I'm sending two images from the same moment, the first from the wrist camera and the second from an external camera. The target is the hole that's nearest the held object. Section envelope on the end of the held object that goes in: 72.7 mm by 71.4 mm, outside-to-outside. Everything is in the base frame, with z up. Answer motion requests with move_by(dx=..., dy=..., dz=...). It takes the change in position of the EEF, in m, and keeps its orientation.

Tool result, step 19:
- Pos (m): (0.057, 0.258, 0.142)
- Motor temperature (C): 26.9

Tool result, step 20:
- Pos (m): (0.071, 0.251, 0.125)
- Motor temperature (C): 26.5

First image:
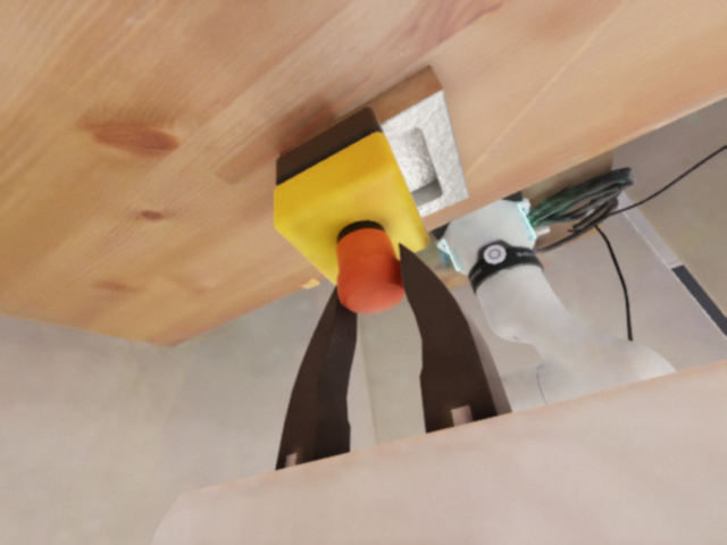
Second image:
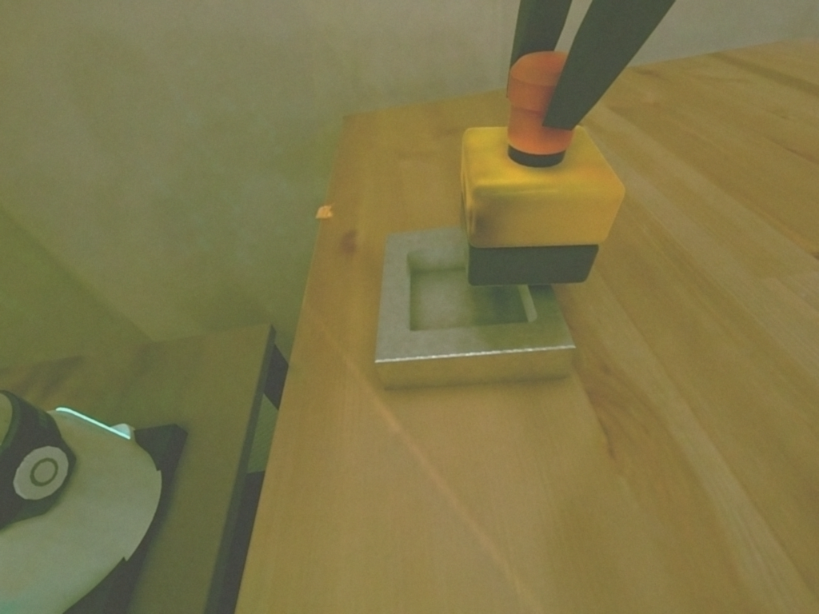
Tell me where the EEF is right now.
(0.071, 0.251, 0.125)
